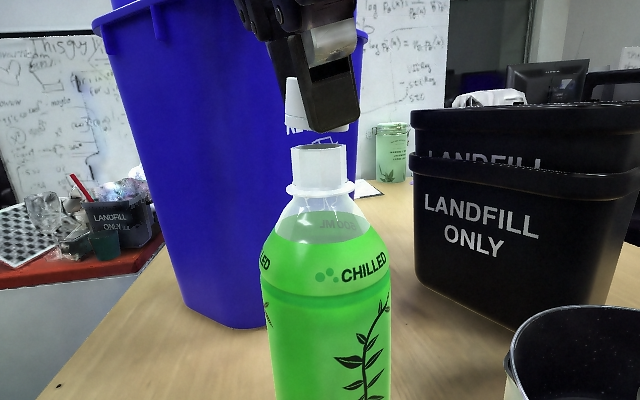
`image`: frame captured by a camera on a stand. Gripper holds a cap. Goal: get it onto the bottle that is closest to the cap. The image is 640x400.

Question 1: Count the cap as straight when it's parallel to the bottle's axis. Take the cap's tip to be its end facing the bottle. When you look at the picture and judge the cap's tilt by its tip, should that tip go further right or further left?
The tip should go further right.

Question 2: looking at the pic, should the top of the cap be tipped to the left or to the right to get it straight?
left

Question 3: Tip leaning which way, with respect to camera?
Away from the camera.

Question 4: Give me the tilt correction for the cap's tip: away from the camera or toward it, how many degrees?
Toward the camera, 5°

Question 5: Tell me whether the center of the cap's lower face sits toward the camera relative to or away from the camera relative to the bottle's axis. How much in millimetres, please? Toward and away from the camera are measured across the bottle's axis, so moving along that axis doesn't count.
Hard to tell from this view: probably between 2.0 mm away and 18.0 mm away. I'd look again from closer, or from another side.

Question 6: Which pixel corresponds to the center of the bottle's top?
[318, 146]

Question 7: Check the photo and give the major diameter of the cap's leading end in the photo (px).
64 px

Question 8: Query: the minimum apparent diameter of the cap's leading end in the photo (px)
9 px

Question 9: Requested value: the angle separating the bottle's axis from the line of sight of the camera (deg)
83 degrees

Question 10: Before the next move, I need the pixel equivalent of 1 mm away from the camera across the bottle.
0.3

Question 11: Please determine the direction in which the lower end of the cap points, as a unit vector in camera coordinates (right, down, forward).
[-0.08, 0.93, 0.36]

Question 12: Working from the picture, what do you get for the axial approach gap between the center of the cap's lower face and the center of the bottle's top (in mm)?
8.2 mm

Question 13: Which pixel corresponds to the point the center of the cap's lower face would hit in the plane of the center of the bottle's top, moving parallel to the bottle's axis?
[317, 144]
